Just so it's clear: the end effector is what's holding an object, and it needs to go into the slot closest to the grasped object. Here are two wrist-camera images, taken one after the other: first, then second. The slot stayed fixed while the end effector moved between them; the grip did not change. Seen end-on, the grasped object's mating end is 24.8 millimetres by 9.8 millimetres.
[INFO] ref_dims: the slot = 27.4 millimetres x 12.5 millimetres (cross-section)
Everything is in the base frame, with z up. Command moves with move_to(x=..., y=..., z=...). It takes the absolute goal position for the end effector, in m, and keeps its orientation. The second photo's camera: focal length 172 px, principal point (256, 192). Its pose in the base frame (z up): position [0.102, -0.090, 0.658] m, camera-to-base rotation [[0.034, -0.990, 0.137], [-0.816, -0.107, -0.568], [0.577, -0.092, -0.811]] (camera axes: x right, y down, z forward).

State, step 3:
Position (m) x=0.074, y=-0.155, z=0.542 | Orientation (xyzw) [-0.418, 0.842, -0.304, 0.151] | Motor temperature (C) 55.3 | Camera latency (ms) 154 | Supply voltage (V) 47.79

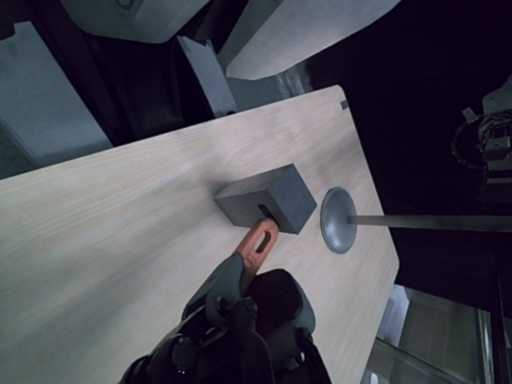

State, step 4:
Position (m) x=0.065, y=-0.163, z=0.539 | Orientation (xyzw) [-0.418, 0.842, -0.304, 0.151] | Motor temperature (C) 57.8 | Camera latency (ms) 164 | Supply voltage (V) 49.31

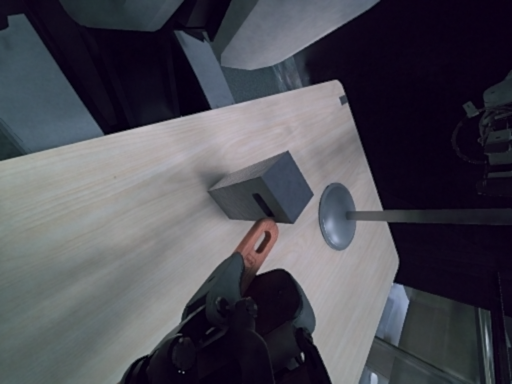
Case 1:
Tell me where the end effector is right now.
x=0.065, y=-0.163, z=0.539
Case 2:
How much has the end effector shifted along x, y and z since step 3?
x=-0.009, y=-0.008, z=-0.003
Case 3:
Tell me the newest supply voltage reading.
49.31 V
